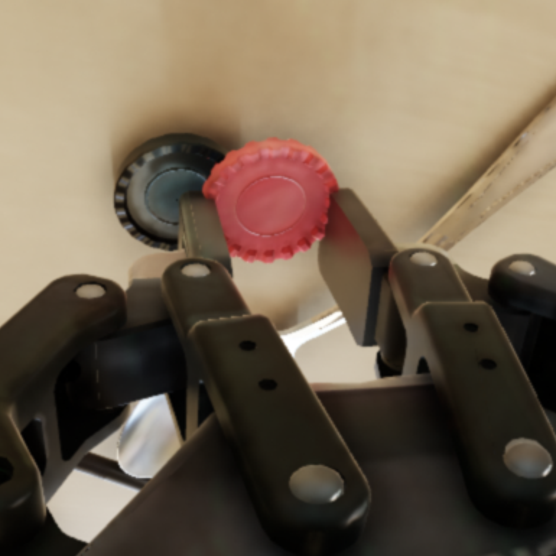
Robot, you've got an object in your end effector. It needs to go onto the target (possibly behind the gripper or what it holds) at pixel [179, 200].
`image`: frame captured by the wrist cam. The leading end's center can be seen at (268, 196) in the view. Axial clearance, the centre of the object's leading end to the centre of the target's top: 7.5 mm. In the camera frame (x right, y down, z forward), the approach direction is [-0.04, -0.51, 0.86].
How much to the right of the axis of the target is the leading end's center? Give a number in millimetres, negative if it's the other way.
20.7
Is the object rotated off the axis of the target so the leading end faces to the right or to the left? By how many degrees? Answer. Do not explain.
Left, 1°
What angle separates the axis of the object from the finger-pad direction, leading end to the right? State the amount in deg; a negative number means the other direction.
-1
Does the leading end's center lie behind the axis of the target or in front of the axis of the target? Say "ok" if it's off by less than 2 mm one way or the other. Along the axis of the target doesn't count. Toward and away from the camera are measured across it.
ok
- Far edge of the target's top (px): (193, 251)
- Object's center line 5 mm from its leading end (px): (272, 208)
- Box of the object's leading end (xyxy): [200, 136, 334, 251]
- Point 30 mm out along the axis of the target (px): (190, 281)
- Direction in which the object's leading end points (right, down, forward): [-0.05, -0.51, 0.86]
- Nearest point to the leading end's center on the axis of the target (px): (182, 218)
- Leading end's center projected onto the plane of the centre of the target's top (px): (262, 179)
